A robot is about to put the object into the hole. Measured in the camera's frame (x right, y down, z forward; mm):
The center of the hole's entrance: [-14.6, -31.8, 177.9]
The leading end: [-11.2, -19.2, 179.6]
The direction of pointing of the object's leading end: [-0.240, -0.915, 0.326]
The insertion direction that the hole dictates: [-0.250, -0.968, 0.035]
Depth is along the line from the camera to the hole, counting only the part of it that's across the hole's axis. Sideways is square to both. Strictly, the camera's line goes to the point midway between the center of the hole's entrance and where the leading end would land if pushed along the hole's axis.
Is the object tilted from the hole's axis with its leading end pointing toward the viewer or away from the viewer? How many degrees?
Away, 17°
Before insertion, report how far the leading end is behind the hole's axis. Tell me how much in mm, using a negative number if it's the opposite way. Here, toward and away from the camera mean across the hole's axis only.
2.1
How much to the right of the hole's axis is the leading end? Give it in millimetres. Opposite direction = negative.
0.1
